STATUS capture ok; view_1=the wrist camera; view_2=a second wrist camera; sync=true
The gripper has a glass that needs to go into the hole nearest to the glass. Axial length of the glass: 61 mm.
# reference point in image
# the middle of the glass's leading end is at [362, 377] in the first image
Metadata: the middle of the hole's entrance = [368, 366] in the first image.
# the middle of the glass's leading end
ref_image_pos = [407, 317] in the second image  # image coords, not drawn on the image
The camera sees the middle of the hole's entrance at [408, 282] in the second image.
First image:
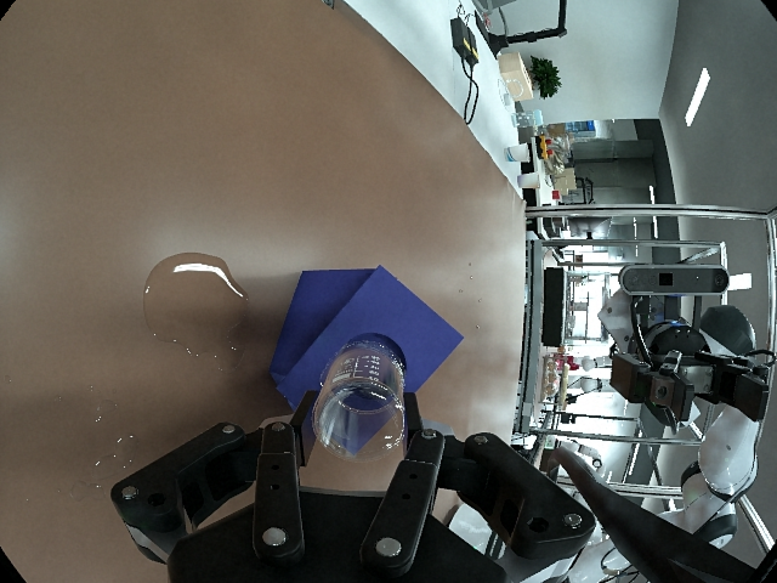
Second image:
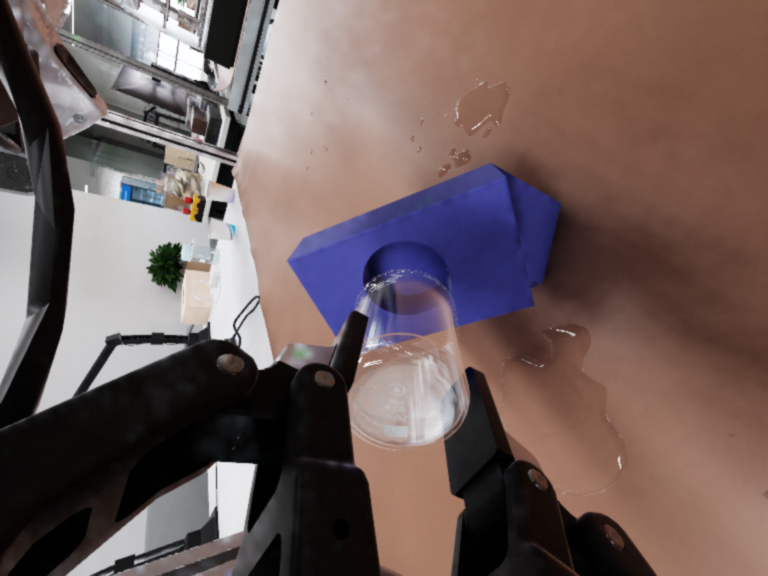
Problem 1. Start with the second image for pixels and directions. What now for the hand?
Swing the glass's back end 9° away from the camera, pivoting on its leading end. Then push it straight in.
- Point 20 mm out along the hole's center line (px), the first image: [365, 372]
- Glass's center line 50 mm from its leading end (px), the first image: [355, 416]
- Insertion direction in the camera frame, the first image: [0.06, 0.02, 1.00]
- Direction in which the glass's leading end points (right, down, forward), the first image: [-0.01, -0.12, 0.99]
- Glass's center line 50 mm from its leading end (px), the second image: [406, 388]
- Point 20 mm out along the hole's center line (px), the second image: [408, 302]
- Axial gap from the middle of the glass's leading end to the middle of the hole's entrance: 33.5 mm
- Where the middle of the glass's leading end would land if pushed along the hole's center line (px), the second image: [408, 282]
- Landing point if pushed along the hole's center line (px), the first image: [369, 366]
